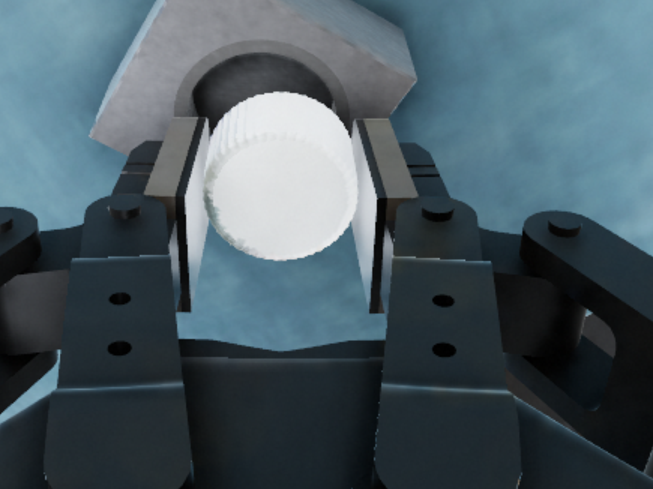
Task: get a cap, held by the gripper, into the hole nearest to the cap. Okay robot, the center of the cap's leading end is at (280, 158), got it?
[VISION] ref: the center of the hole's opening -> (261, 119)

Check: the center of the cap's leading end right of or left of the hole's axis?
Right
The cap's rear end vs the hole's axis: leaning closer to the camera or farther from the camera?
Closer
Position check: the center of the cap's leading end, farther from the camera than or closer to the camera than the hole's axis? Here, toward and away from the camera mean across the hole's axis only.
Farther
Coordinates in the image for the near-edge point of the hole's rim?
(263, 52)
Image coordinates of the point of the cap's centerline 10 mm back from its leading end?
(280, 182)
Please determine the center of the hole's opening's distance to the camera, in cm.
16.3 cm
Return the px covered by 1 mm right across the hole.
4.9
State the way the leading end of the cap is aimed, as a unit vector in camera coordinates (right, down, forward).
[-0.02, -0.33, 0.94]
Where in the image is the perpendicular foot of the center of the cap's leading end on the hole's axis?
(260, 131)
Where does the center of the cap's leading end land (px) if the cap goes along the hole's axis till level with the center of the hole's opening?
(280, 145)
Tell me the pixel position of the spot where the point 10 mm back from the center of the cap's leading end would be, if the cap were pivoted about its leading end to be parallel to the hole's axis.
(279, 187)
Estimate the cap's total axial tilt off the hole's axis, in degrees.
7
